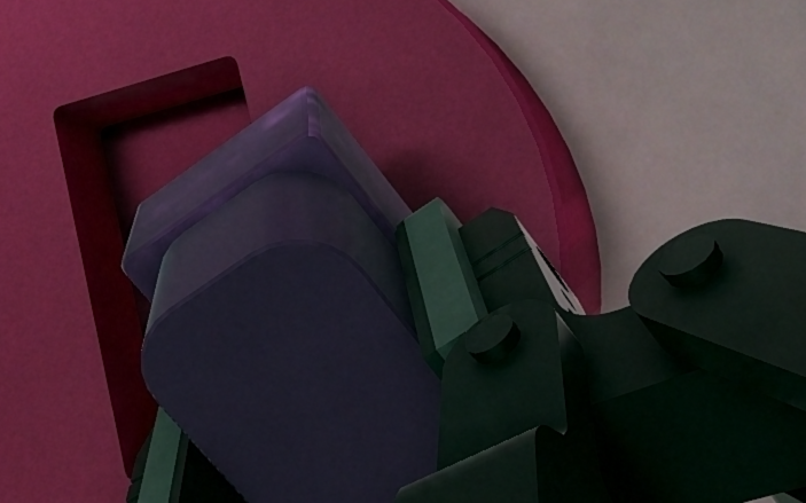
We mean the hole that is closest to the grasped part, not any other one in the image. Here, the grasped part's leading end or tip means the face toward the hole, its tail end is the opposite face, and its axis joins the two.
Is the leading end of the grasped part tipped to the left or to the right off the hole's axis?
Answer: left

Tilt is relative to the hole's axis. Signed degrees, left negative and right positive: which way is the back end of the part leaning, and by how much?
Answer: +10.3°

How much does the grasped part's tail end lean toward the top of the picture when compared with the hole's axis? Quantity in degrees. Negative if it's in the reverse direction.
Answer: -28.4

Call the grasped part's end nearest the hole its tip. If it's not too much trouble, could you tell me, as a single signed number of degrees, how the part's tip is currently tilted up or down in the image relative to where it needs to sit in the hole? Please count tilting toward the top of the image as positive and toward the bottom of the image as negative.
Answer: +28.4°

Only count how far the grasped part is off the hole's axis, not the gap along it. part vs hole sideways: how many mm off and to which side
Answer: 31.8 mm, right

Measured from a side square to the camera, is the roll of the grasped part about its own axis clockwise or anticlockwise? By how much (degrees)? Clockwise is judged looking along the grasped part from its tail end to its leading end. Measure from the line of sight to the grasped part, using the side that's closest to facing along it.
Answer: anticlockwise, 29.9°

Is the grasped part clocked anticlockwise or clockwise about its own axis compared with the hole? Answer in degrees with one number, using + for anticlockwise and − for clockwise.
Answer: 20.1

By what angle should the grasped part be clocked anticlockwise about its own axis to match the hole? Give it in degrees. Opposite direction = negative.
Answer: -20.1

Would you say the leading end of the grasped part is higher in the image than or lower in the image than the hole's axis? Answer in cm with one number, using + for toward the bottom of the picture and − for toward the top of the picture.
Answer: 0.72

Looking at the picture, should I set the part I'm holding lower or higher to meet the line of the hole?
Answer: higher

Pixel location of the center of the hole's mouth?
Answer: [182, 264]

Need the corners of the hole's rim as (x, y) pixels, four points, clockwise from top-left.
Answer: [51, 108], [235, 53], [327, 439], [127, 482]

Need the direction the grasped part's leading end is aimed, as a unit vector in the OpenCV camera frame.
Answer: [0.05, -0.34, 0.94]

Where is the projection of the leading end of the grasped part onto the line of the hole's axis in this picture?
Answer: [145, 260]

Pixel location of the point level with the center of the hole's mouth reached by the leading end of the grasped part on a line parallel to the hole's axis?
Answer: [369, 307]
